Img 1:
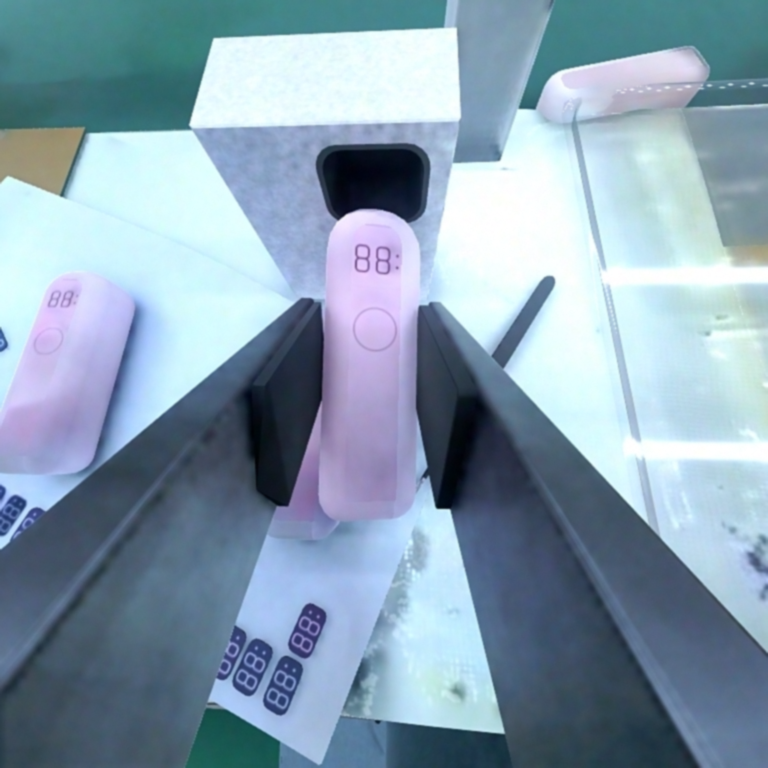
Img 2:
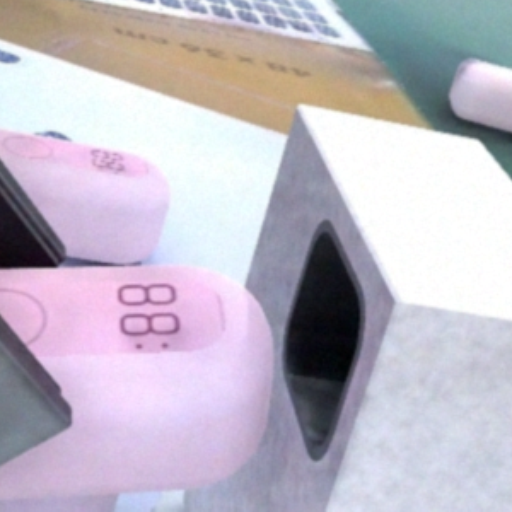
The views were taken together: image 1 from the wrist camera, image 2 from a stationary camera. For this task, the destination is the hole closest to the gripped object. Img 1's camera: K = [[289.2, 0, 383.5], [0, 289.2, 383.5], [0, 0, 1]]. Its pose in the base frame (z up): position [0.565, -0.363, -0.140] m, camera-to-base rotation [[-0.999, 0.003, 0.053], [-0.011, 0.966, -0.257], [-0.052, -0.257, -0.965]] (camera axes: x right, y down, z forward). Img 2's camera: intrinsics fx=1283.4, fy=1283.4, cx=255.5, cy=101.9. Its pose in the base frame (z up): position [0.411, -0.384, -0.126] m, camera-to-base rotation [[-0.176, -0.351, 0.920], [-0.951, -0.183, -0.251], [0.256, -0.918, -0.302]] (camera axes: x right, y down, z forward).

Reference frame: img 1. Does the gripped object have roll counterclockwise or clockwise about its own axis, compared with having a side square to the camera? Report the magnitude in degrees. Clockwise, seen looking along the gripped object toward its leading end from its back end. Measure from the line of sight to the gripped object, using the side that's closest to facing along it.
Clockwise, 7°

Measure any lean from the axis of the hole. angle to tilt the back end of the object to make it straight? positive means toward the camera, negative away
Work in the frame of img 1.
+12°

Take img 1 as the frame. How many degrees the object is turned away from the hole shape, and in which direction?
13° clockwise

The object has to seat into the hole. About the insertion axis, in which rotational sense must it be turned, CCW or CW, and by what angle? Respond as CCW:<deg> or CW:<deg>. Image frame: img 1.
CCW:13

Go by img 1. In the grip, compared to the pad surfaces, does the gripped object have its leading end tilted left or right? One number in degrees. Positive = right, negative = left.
0

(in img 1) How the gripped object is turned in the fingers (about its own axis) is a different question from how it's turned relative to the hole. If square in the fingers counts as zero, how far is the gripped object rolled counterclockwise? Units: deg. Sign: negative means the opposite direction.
-8

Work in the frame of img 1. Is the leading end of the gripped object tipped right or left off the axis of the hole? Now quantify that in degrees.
Left, 1°

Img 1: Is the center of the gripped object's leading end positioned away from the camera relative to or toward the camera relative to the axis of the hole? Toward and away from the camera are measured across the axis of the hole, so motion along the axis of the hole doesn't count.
Away
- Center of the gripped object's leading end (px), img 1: (373, 223)
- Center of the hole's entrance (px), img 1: (374, 189)
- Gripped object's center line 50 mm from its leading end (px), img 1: (369, 368)
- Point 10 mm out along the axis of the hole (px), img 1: (373, 214)
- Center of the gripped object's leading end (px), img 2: (268, 370)
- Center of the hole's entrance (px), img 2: (320, 335)
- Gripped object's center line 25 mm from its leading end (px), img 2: (101, 377)
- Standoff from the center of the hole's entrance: 5.8 mm
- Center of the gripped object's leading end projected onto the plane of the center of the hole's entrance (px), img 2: (305, 376)
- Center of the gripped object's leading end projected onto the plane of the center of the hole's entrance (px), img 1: (374, 209)

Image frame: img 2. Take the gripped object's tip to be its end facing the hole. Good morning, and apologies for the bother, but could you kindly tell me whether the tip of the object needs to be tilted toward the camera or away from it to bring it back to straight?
Away

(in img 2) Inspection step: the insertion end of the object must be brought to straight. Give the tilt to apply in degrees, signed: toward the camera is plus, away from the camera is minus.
-6°

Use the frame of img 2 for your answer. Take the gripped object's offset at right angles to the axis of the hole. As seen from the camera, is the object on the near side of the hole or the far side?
far

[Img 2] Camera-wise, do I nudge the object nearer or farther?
nearer
